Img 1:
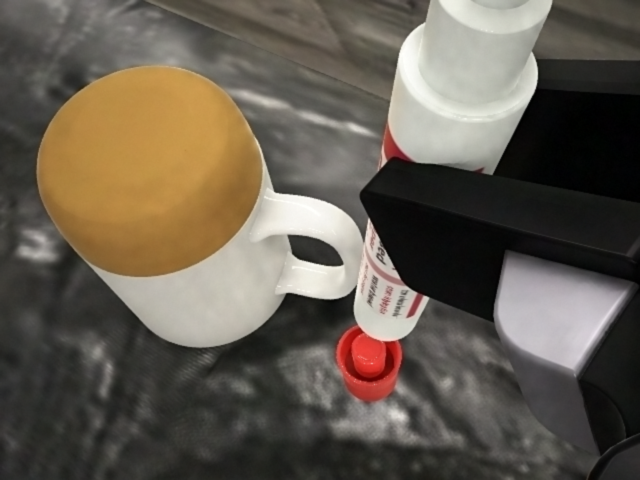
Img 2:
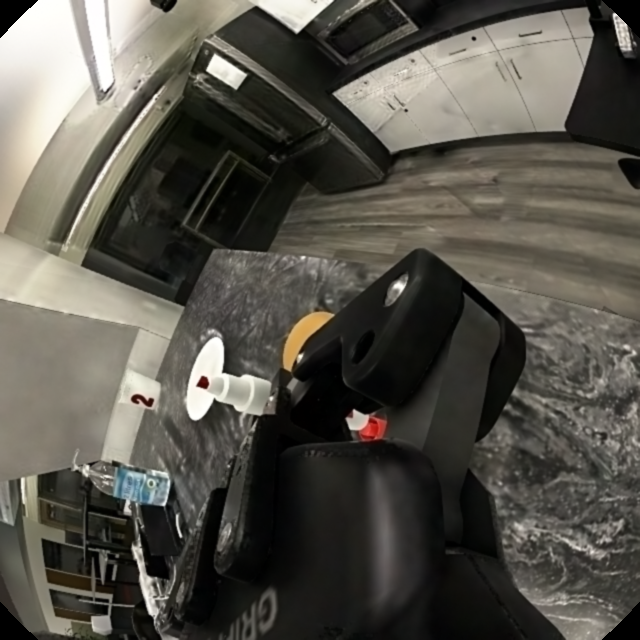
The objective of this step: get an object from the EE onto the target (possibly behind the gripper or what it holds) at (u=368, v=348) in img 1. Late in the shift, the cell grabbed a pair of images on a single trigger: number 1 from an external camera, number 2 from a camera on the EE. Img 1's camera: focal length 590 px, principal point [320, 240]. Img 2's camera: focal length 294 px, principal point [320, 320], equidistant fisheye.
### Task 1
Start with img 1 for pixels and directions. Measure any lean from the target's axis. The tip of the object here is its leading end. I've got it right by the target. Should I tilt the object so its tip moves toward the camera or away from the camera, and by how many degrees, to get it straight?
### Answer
Tip toward the camera, 2.8°
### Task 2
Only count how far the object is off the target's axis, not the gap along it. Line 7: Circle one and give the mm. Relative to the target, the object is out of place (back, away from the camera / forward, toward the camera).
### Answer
Back, away from the camera, 5.5 mm
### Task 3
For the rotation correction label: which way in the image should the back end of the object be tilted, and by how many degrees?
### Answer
Left, 5.7°
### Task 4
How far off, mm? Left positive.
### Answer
-4.8 mm
